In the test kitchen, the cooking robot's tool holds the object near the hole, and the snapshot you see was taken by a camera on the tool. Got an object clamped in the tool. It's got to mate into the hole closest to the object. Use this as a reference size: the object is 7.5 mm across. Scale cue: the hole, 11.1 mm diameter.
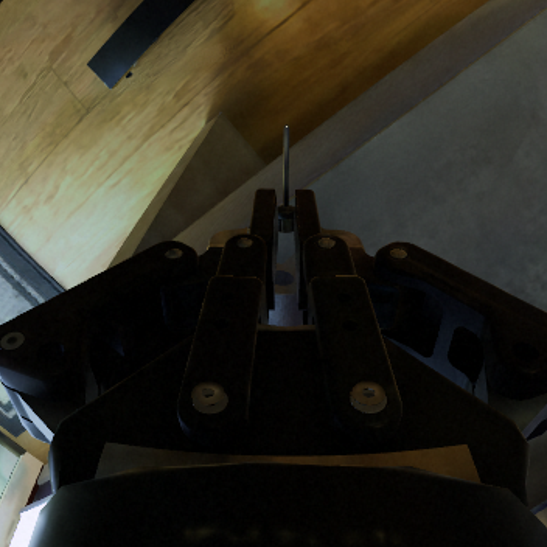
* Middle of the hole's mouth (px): [280, 277]
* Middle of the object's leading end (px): [285, 229]
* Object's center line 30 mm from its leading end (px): [286, 149]
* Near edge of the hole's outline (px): [279, 285]
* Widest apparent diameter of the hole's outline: 29 px
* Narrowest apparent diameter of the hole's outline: 15 px
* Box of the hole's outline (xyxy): [266, 270, 294, 285]
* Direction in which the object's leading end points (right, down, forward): [-0.03, 0.94, 0.35]
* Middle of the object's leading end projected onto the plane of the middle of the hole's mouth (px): [278, 281]
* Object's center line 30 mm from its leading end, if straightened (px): [296, 149]

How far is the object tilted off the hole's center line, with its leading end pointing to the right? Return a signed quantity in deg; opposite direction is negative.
+7

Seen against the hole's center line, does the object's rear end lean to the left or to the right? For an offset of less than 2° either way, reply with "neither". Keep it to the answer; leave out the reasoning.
Left

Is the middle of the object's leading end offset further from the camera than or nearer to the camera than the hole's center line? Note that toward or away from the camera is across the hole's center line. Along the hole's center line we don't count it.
Nearer
